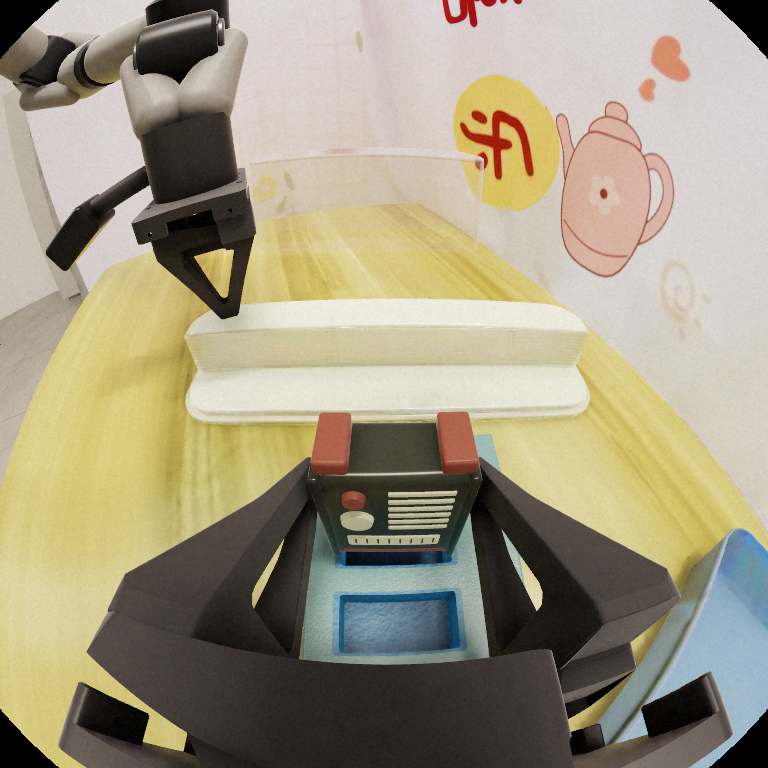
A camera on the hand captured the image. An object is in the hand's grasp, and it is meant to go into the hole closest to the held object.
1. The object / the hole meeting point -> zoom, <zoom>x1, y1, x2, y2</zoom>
<zoom>290, 410, 480, 600</zoom>
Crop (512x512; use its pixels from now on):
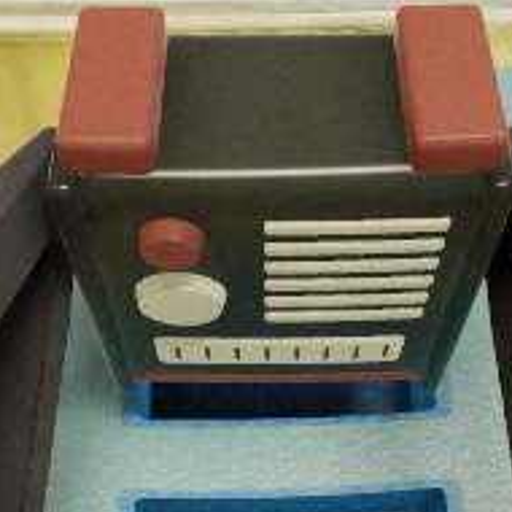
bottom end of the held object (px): x=277, y=328
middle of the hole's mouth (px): x=284, y=346
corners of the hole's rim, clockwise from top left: x=141, y=278, x=420, y=272, x=436, y=410, x=136, y=419
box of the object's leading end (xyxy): [119, 258, 435, 396]
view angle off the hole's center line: 20°
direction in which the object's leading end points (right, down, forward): [0.01, 0.76, 0.65]
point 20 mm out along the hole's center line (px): x=289, y=303
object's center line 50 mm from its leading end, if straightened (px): x=290, y=173
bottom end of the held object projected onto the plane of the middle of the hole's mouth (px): x=275, y=353
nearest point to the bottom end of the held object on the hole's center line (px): x=287, y=321
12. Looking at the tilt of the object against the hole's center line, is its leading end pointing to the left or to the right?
right
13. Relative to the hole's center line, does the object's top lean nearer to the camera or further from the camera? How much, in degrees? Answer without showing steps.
further, 4°
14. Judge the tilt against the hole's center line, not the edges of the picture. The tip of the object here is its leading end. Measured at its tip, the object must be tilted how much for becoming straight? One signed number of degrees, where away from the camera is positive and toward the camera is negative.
+4°
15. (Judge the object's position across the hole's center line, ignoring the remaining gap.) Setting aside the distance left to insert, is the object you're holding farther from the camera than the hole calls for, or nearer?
Nearer
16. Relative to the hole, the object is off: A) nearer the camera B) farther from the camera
A
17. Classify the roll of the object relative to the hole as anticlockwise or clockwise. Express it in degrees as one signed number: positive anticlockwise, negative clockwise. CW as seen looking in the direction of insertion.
-1
